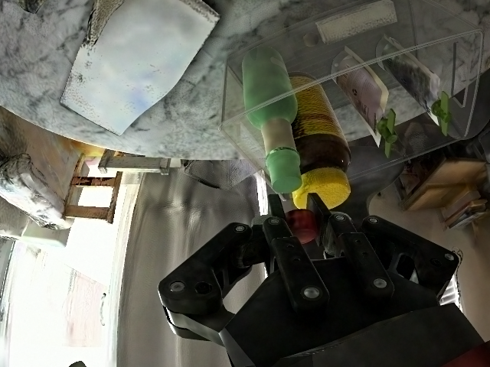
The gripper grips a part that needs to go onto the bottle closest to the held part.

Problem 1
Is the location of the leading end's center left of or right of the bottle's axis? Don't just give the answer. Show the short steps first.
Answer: Leading end at (296, 218), bottle at (287, 185)
Gap along the axis ≈ 26.6 mm
Pushed straight on, it lands at (290, 184)
Its miss has a component of 3.3 px right
Scale that way ≈ 1.42 px/mm
Offset = 3.3 / 1.42 = 2.3 mm
=> Right
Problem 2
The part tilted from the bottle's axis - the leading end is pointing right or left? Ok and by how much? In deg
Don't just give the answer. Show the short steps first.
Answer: Leading end at (296, 218)
10 mm back along its center line: (298, 232)
If it were straight, that would be at (298, 233)
The difference has a component of 0.3 px right
At about 1.6 px/mm, that's 0.3 / 1.6 = 0.2 mm
Its rear end leans asin(0.2 / 10) = 1° that way, so its leading end points left
=> Left, 1°
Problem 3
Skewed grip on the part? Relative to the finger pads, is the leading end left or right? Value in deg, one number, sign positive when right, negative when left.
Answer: -1
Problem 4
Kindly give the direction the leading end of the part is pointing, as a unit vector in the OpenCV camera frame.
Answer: [-0.04, -0.76, 0.64]
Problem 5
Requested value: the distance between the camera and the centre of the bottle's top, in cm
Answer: 17.1 cm
